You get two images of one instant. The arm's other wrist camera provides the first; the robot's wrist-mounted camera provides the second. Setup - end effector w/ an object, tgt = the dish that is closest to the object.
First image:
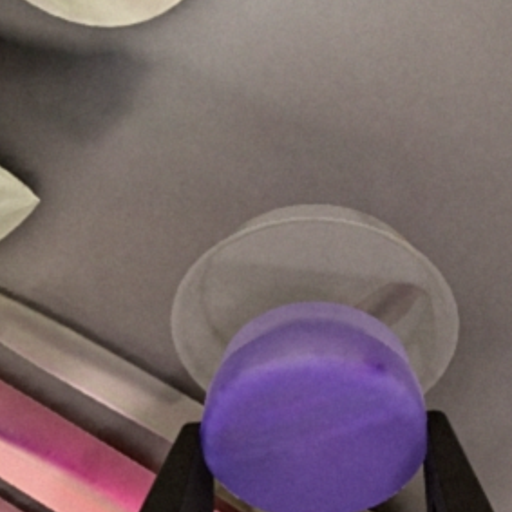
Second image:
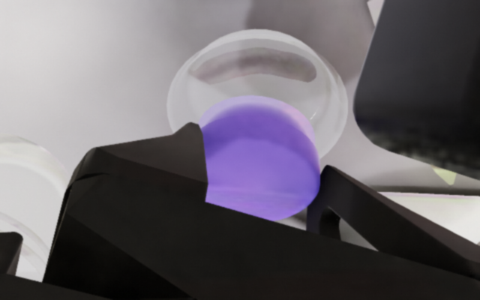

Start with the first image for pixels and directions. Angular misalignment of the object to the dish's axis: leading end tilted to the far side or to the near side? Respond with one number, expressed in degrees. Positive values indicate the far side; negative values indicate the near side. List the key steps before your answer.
If it were straight, the object would be seen about 46° from end-on
It's seen about 39° from end-on
Its tail end leans 46 - 39 = 7° to the near side, so its leading end points to the far side
=> +7
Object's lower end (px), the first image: [315, 380]
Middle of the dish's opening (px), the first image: [314, 335]
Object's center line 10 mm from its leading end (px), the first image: [314, 414]
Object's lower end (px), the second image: [255, 139]
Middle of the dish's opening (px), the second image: [256, 113]
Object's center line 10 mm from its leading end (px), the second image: [252, 163]
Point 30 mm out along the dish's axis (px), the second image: [255, 176]
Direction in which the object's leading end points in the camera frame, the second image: [0.10, -0.74, 0.67]
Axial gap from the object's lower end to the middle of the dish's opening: 13.2 mm
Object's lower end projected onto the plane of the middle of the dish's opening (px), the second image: [255, 113]
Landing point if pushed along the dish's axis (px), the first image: [316, 334]
